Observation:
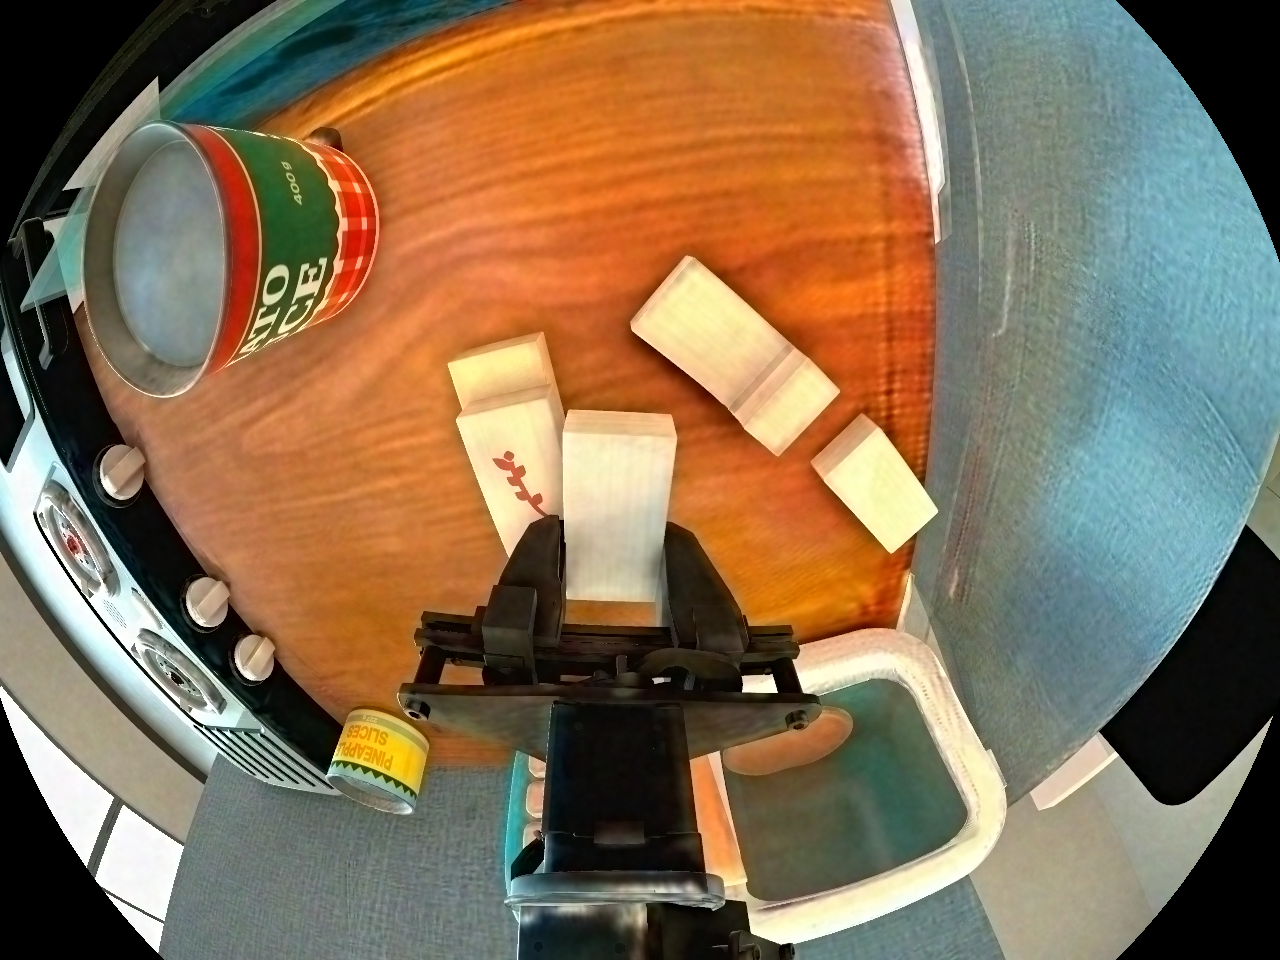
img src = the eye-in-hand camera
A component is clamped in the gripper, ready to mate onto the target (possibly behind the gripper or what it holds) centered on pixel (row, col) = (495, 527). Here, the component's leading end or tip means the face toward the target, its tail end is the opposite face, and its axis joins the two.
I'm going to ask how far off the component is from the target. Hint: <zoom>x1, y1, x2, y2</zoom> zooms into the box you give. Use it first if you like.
<zoom>350, 290, 780, 720</zoom>
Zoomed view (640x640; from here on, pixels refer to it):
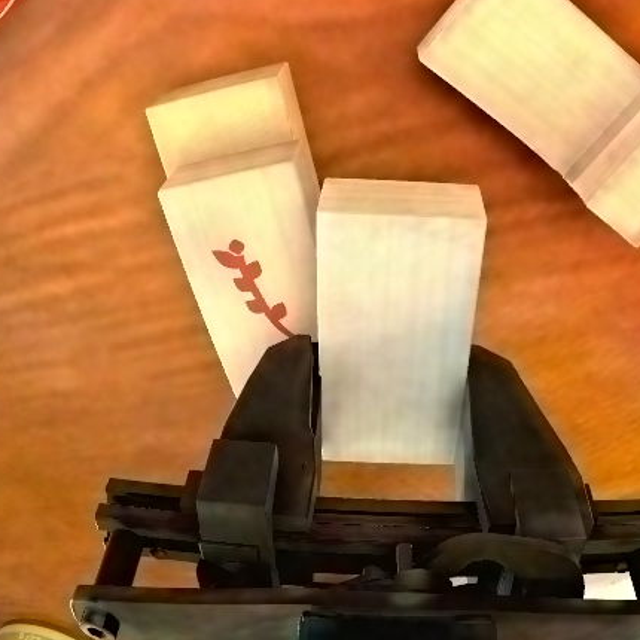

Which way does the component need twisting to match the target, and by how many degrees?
Counterclockwise, 14°

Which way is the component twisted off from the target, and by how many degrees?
Clockwise, 14°

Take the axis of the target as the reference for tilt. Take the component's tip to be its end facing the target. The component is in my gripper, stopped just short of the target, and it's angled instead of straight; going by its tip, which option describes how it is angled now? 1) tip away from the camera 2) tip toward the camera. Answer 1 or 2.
2

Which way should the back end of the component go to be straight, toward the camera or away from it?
Toward the camera, by 2°.

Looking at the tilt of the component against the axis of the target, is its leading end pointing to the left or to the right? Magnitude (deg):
0°

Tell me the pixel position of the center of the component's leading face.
(394, 313)

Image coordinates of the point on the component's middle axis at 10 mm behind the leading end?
(394, 342)

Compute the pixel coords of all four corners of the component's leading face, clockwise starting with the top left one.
(324, 177), (479, 184), (450, 420), (327, 416)

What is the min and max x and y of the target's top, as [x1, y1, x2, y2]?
[154, 159, 364, 420]

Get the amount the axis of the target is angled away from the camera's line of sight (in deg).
33

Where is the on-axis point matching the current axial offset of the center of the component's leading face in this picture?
(263, 311)

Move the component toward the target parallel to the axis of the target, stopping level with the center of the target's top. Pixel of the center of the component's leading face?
(394, 307)
